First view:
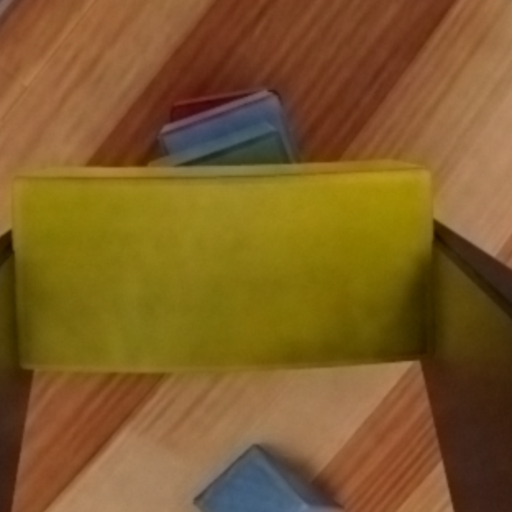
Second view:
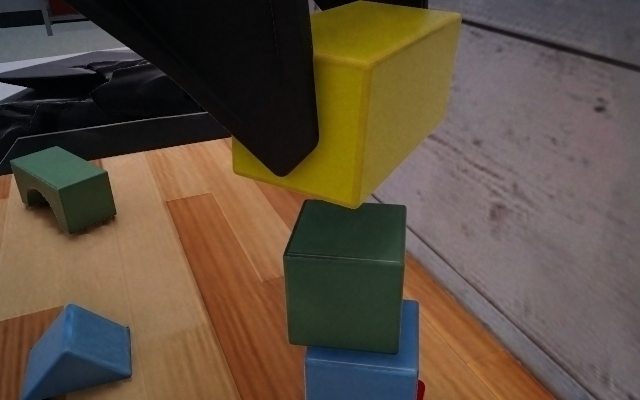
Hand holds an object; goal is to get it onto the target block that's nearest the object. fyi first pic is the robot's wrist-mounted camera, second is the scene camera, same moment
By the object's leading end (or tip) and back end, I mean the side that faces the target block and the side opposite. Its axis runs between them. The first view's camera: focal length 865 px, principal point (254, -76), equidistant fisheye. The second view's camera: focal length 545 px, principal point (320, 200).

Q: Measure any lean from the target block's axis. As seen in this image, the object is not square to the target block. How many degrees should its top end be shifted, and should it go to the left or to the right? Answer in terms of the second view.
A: 4 degrees, to the left

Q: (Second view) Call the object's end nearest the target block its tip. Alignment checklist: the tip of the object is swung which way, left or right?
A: left

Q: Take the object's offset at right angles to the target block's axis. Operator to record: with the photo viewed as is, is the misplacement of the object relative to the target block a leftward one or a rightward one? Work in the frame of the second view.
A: Rightward

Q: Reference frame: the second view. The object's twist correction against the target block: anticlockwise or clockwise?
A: The twist correction is anticlockwise.

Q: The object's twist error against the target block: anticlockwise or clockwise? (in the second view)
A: The twist error is clockwise.

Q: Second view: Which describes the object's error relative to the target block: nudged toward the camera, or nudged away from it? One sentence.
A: It's nudged away from the camera.

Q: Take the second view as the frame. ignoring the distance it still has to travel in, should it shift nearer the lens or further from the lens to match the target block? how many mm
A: nearer the lens, 2.6 mm

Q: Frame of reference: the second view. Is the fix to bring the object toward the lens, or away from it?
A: Toward the lens, 2.6 mm.
